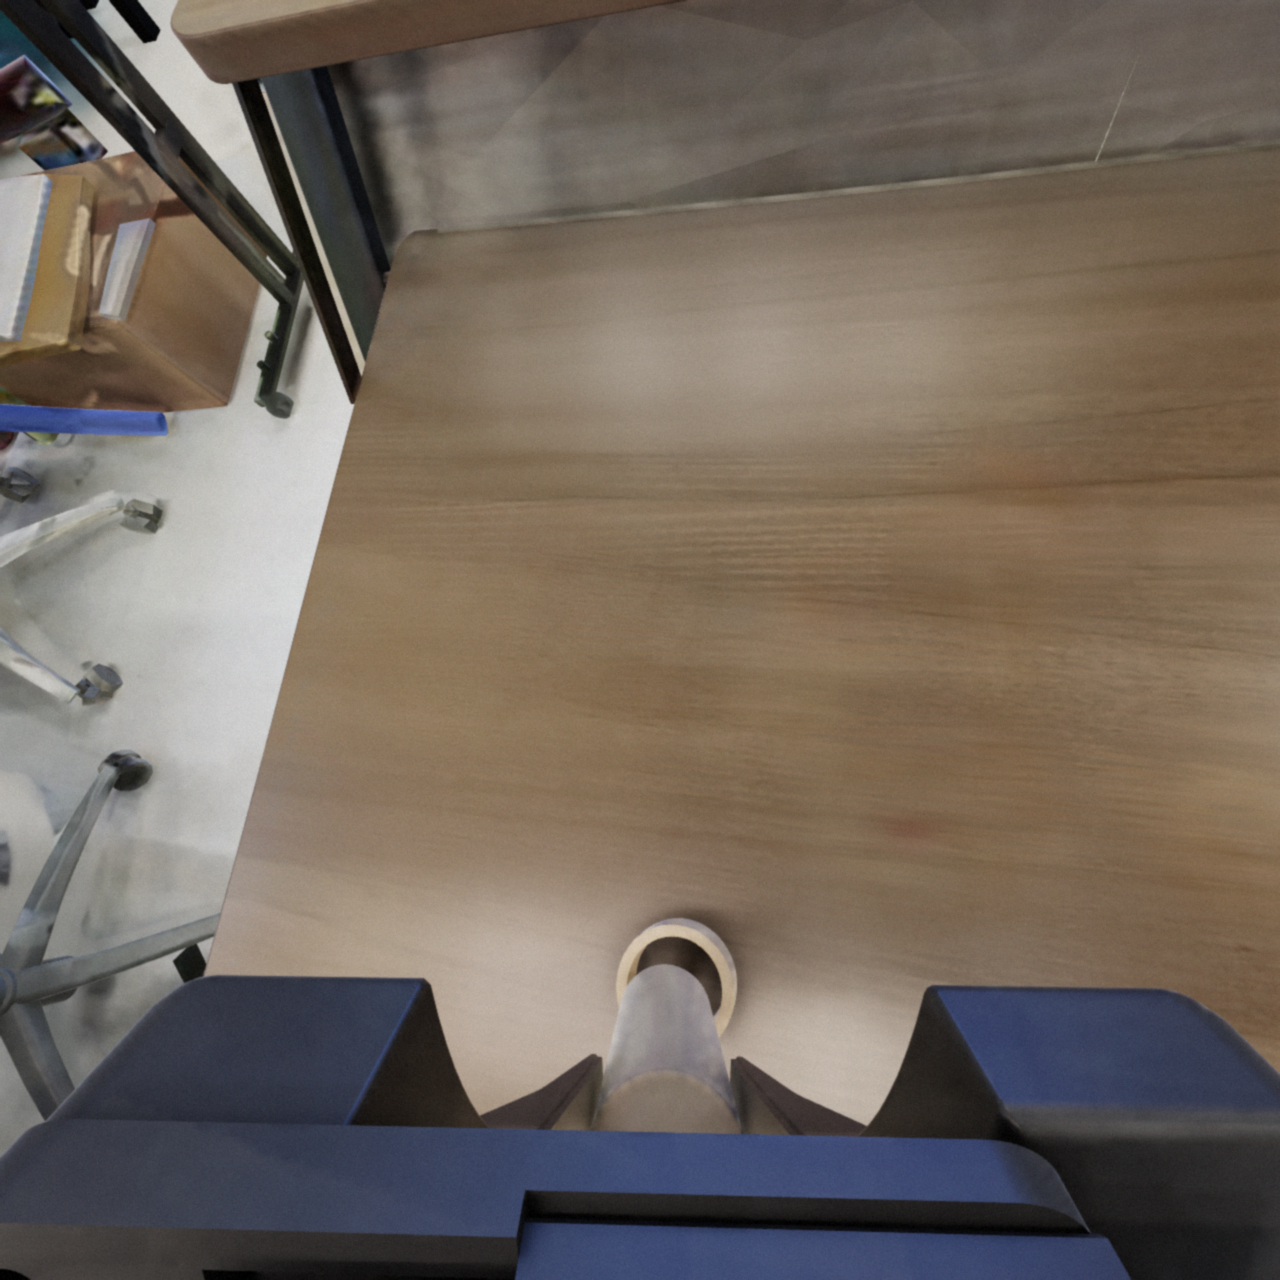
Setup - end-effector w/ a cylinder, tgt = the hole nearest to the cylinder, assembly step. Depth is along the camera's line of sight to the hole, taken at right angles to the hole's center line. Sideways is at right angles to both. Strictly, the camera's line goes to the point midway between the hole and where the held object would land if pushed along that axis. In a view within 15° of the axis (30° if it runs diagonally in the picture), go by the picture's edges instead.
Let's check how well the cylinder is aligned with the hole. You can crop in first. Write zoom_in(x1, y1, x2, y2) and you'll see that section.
zoom_in(520, 850, 810, 1140)
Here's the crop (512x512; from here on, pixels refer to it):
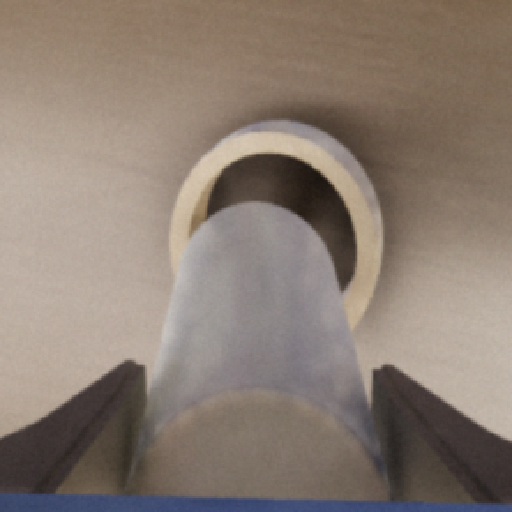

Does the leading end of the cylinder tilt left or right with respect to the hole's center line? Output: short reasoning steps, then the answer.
Leading end at (256, 290)
50 mm back along its center line: (258, 402)
If it were straight, that would be at (193, 397)
The difference has a component of 59.8 px right
At about 7.89 px/mm, that's 59.8 / 7.89 = 7.6 mm
Its tail end leans asin(7.6 / 50) = 9° that way, so its leading end points left
So: Left

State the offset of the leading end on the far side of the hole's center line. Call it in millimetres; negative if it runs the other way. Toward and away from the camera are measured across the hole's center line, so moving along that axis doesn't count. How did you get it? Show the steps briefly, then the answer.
Leading end at (256, 290), hole at (271, 245)
Gap along the axis ≈ 12.5 mm
Pushed straight in, it lands at (267, 270)
Its miss has a component of 22.3 px away from the camera
Scale that way ≈ 5.45 px/mm
Offset = 22.3 / 5.45 = 4.1 mm
So: 4.1

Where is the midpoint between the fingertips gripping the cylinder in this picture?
(249, 394)

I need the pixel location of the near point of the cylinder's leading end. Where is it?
(300, 215)

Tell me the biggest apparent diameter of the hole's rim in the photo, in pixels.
189

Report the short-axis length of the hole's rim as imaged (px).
165
